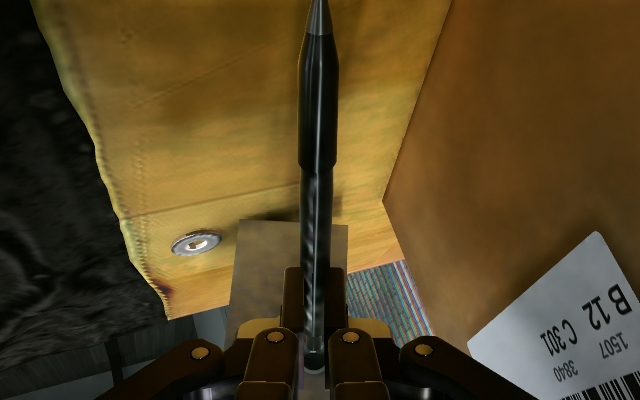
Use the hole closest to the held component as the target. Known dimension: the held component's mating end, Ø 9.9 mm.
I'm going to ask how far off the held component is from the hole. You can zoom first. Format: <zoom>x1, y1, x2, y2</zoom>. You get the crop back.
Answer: <zoom>250, 300, 350, 400</zoom>
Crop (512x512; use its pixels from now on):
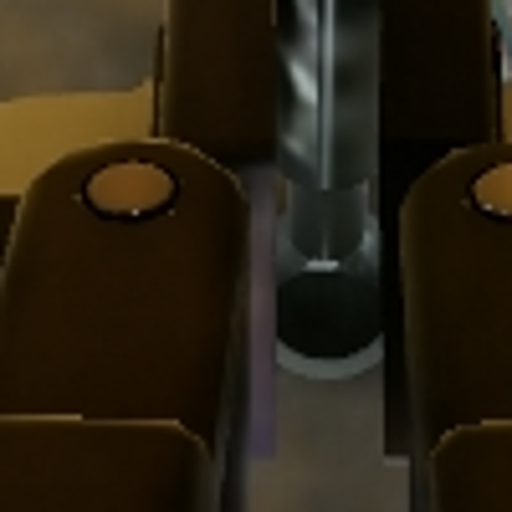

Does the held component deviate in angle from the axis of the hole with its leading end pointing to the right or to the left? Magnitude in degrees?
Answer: 0°

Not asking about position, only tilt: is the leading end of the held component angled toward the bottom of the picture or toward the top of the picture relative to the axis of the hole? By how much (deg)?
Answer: 20° down

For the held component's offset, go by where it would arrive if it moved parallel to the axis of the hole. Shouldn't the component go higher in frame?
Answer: No

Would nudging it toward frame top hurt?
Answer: Yes
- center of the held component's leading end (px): [326, 227]
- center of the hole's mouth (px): [327, 289]
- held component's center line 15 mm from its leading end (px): [328, 116]
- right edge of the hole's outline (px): [397, 289]
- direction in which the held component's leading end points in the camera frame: [-0.02, 0.72, 0.70]
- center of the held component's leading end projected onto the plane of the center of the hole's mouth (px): [326, 234]
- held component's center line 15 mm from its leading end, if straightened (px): [329, 185]
